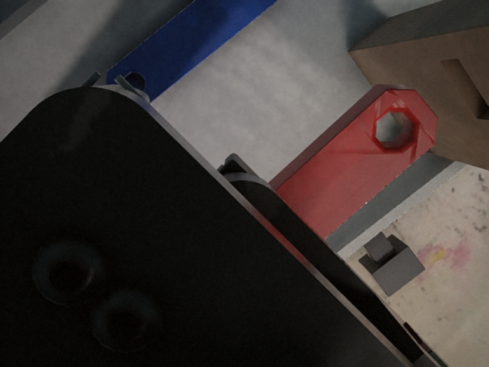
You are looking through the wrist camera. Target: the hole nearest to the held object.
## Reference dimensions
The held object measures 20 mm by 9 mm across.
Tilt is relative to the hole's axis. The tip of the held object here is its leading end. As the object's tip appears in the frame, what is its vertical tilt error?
Tip tilted up
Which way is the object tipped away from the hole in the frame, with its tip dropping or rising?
rising
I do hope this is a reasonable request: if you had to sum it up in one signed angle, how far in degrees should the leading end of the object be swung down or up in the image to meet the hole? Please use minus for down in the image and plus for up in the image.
-3°
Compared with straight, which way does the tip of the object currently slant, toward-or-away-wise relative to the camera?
Toward the camera
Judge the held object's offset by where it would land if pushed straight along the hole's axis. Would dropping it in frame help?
Yes
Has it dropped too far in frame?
No
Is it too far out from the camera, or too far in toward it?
Too far in toward the camera, 15 mm.
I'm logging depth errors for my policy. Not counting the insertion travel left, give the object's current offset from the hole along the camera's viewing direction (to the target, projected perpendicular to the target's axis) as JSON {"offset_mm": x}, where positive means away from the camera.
{"offset_mm": -15}
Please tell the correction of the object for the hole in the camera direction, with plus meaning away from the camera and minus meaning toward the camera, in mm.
+15 mm
